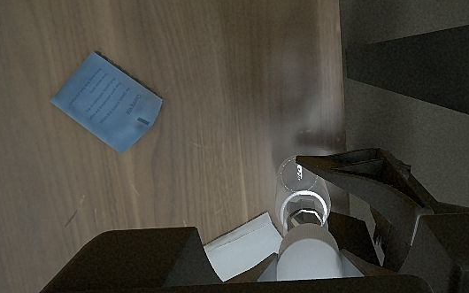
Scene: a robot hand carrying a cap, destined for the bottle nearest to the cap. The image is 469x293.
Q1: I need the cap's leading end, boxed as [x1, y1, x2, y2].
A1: [278, 223, 339, 290]

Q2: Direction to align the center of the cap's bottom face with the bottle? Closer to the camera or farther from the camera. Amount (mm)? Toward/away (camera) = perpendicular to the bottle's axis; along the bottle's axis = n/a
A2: 0 mm

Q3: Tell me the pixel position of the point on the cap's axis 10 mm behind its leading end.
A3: (309, 266)

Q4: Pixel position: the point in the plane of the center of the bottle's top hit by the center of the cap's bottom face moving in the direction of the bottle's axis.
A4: (305, 226)

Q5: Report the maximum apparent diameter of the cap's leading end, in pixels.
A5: 68

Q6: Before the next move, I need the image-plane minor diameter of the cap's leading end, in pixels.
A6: 61

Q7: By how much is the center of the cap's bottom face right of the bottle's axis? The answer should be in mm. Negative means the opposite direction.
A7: 0

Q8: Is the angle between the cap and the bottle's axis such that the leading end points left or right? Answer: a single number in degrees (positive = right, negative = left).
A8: +2

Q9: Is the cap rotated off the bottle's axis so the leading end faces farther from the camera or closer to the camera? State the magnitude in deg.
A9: 14° farther

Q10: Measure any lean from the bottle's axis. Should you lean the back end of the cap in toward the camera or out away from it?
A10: away

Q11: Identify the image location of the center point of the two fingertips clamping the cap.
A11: (307, 258)

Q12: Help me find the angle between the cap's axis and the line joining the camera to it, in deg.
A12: 28

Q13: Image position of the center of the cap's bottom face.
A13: (308, 256)

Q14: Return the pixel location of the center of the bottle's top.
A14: (305, 226)

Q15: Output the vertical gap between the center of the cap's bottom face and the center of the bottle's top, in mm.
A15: 25
